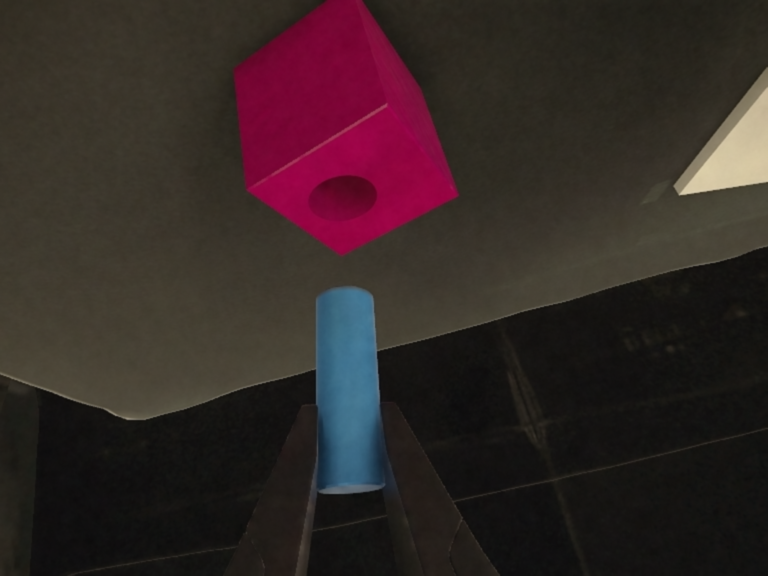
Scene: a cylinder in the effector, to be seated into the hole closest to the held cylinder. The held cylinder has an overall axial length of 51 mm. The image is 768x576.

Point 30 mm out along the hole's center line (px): (362, 285)
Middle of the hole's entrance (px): (343, 199)
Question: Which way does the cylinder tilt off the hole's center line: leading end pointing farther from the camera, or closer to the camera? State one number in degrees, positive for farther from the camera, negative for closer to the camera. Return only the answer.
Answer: -0.9
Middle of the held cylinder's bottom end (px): (344, 297)
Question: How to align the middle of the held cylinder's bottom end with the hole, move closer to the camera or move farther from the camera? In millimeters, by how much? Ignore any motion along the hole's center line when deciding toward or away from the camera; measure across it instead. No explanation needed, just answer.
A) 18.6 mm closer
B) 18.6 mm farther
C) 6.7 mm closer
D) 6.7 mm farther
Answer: C
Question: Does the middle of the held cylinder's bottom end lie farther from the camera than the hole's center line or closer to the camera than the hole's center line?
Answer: Farther
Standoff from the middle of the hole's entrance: 28.9 mm
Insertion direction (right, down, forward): [-0.21, -0.85, 0.48]
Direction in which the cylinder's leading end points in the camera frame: [-0.07, -0.88, 0.47]
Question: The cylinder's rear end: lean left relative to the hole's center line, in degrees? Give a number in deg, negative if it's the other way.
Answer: 8.1
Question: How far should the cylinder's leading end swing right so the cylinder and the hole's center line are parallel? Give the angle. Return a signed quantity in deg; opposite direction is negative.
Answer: -8.1
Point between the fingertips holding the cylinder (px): (353, 408)
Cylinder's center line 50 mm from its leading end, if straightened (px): (381, 480)
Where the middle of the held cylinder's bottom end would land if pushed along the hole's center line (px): (328, 216)
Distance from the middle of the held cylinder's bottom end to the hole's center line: 8.6 mm
